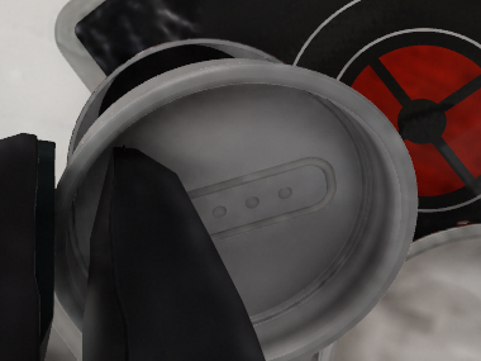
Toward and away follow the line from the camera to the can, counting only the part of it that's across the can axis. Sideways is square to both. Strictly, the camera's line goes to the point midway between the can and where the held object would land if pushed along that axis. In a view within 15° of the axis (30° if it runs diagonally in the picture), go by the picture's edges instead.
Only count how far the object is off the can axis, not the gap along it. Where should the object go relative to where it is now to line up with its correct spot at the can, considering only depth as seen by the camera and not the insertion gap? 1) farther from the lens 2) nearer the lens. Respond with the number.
2
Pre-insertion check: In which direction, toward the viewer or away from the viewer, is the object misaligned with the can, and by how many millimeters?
Away from the viewer, 0.6 mm
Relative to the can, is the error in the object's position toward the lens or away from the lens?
Away from the lens
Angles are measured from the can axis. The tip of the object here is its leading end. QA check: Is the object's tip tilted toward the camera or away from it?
The tip is tilted 19° toward the camera.
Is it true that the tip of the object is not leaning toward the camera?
No
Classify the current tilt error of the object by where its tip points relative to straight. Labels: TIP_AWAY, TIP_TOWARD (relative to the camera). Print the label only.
TIP_TOWARD
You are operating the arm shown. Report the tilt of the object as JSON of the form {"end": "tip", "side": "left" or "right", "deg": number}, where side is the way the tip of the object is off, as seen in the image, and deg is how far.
{"end": "tip", "side": "left", "deg": 3}
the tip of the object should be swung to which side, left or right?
right
